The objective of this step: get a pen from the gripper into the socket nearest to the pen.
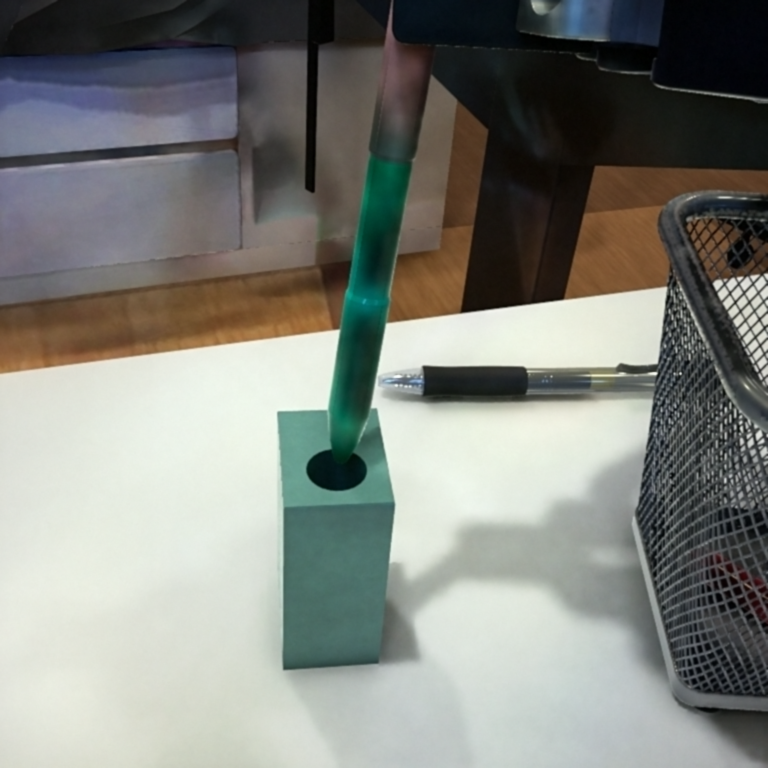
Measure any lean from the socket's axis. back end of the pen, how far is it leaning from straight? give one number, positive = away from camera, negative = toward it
+13°

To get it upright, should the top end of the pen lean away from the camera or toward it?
toward

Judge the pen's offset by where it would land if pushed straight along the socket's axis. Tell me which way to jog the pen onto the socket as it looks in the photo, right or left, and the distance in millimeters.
Left, 1 millimeter

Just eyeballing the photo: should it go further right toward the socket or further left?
It should go further left.

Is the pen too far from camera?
Yes

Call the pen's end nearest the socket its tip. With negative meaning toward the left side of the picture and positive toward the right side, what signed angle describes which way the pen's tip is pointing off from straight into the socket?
-6°
